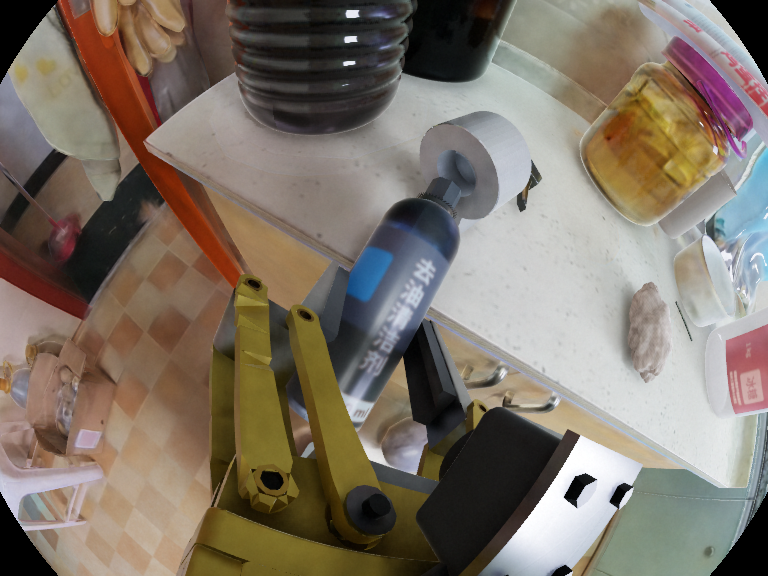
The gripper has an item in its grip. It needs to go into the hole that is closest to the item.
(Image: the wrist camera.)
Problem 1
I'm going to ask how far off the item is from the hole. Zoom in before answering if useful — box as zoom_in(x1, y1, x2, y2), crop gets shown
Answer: zoom_in(300, 60, 530, 290)
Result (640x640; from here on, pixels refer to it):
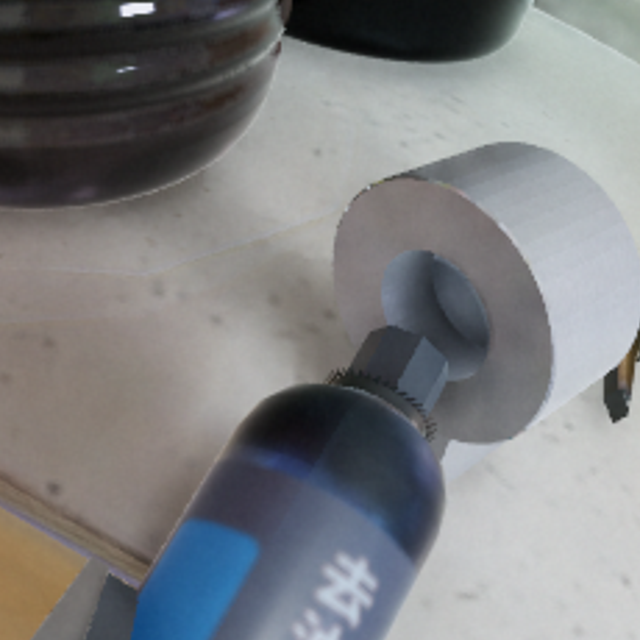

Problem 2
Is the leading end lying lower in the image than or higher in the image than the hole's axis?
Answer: Lower

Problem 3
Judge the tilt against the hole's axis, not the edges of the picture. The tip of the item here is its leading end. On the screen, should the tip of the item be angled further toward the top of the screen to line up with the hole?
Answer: No

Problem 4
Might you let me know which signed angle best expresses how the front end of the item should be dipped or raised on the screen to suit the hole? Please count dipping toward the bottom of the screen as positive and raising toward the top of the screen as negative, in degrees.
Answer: +26.2°

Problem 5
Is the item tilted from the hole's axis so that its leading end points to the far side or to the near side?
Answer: Near side

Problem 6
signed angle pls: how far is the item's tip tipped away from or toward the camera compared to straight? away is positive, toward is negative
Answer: -4.8°

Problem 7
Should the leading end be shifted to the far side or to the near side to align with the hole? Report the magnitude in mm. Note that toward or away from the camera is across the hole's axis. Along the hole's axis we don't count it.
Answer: Near side, 8 mm

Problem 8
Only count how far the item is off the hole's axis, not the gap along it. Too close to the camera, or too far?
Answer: Too far.
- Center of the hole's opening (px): (433, 316)
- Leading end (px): (409, 355)
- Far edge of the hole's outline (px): (394, 337)
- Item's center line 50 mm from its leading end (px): (307, 534)
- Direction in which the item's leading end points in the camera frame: [0.49, -0.86, 0.14]
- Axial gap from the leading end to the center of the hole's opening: 6 mm
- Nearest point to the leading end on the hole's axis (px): (416, 325)
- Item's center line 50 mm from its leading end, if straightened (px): (241, 451)
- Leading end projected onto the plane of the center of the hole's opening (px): (425, 346)
